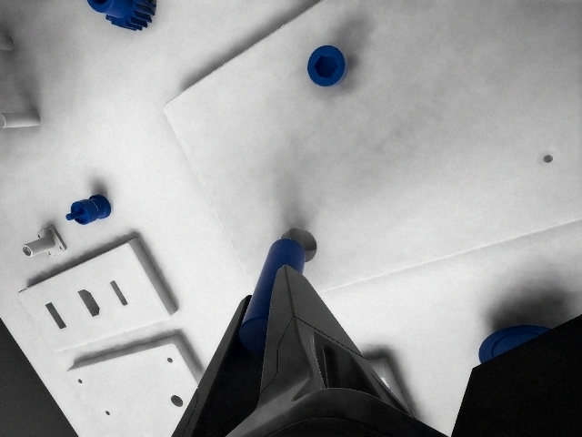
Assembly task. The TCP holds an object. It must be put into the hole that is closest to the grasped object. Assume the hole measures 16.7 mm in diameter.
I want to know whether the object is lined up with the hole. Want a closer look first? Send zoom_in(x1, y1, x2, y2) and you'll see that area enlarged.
zoom_in(170, 190, 340, 360)
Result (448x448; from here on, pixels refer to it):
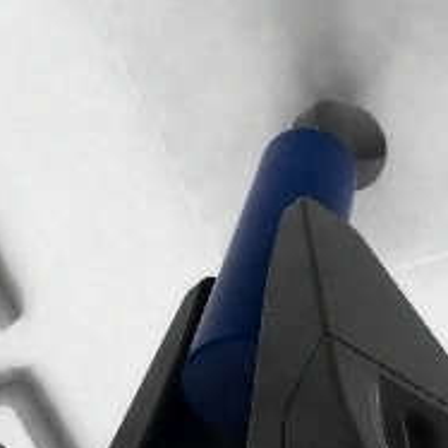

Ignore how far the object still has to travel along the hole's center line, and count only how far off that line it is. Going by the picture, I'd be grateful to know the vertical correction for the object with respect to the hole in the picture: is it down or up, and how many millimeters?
Up, 2 mm

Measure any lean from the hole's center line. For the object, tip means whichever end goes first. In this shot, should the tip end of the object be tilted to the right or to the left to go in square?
It should be tilted to the right.

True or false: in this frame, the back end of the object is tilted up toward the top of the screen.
False

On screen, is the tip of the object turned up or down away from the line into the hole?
up
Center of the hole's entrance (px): (337, 146)
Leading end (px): (309, 169)
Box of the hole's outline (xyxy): [290, 99, 386, 192]
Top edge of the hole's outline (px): (338, 99)
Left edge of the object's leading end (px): (261, 167)
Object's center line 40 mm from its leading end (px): (262, 338)
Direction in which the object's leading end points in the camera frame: [0.14, -0.43, 0.89]
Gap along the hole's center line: 6 mm
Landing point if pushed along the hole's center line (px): (320, 154)
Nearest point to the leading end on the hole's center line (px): (326, 161)
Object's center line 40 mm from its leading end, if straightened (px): (208, 299)
